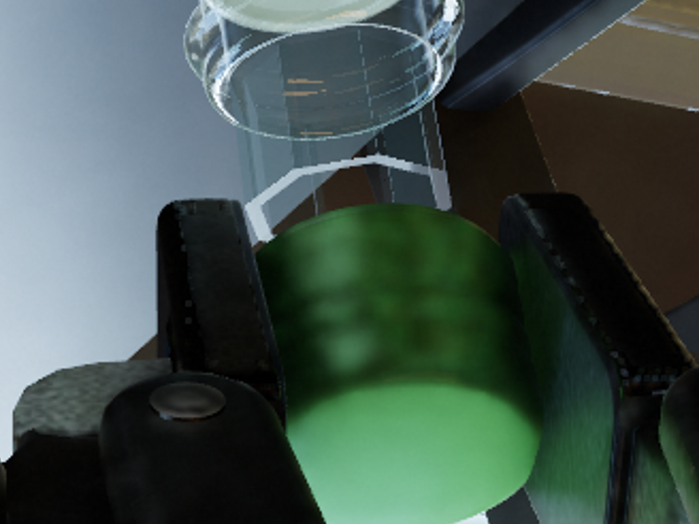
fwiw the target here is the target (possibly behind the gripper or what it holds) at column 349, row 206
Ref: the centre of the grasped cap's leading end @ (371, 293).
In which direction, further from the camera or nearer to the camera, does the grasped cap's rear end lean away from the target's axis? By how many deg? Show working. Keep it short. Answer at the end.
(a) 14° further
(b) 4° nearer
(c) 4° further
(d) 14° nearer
If it were straight, the grasped cap would be seen about 66° from end-on
It's seen about 52° from end-on
Its rear end leans 66 - 52 = 14° nearer to the camera, so its leading end points further from the camera
Answer: d
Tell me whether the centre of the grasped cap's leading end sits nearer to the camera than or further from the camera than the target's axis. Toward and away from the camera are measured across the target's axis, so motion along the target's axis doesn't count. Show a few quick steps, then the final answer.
Leading end at (371, 293), target at (349, 206)
Gap along the axis ≈ 13.6 mm
Pushed straight on, it lands at (351, 157)
Its miss has a component of 47.6 px nearer to the camera
Scale that way ≈ 4.85 px/mm
Offset = 47.6 / 4.85 = 9.8 mm
Answer: Nearer
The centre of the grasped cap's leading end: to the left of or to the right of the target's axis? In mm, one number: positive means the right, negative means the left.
0.8
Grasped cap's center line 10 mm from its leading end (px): (385, 385)
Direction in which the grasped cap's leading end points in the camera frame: [-0.02, -0.74, 0.67]
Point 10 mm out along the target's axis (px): (363, 300)
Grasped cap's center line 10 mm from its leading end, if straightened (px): (387, 399)
